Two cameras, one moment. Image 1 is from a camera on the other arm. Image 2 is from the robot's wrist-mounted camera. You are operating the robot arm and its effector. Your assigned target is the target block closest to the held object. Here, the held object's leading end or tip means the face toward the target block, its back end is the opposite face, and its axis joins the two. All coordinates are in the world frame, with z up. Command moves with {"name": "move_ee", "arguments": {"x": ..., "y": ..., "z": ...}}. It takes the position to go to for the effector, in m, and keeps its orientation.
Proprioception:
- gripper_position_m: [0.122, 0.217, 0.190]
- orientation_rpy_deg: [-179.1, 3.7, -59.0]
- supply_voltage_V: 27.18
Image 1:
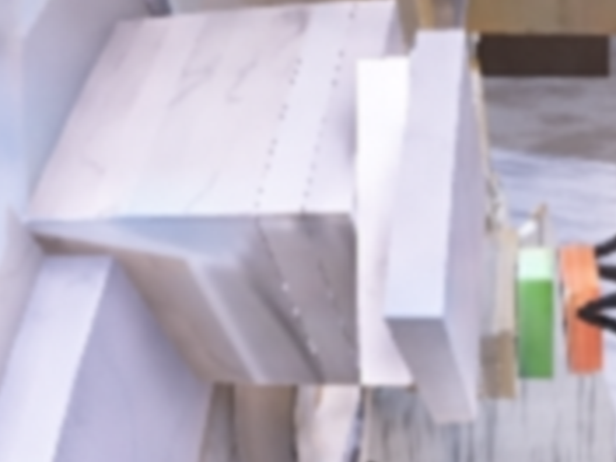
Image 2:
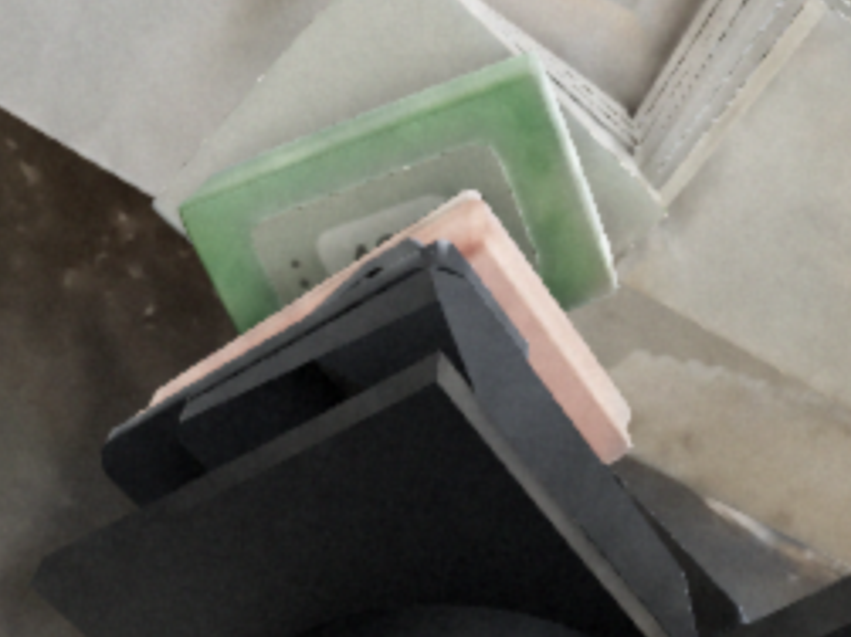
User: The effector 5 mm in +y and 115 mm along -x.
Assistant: {"name": "move_ee", "arguments": {"x": 0.007, "y": 0.222, "z": 0.190}}

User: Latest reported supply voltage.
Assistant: 27.18 V
